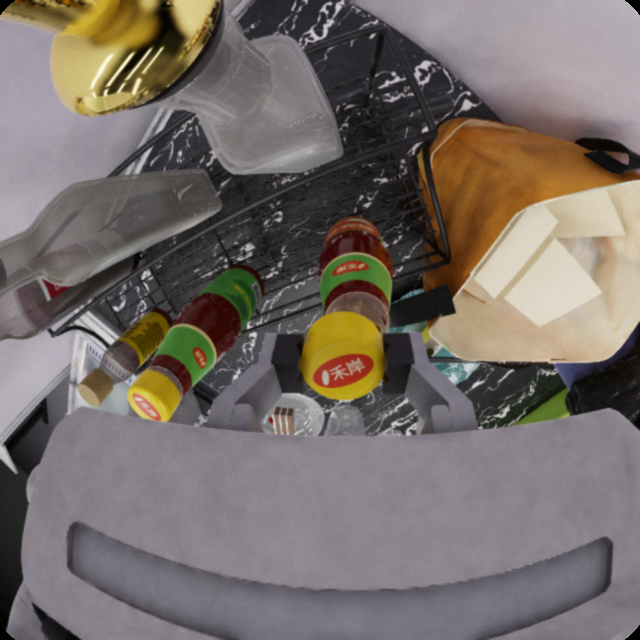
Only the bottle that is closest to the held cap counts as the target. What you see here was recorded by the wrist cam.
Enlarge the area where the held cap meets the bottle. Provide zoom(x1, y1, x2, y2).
zoom(240, 290, 410, 460)
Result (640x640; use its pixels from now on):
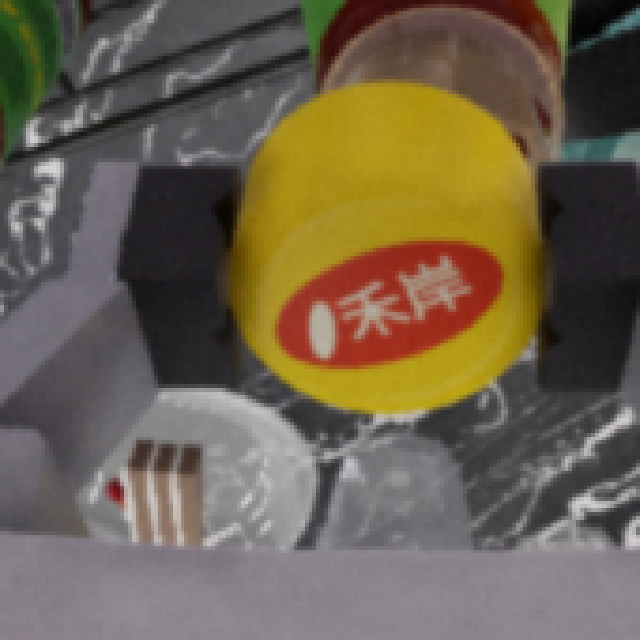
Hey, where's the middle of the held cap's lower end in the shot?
(390, 209)
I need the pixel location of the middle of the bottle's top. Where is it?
(442, 200)
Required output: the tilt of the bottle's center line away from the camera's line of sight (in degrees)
32°
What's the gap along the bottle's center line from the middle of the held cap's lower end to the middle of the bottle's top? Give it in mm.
2.7 mm
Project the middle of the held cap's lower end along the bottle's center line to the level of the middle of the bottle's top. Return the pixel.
(390, 196)
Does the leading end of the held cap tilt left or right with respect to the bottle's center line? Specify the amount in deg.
0°
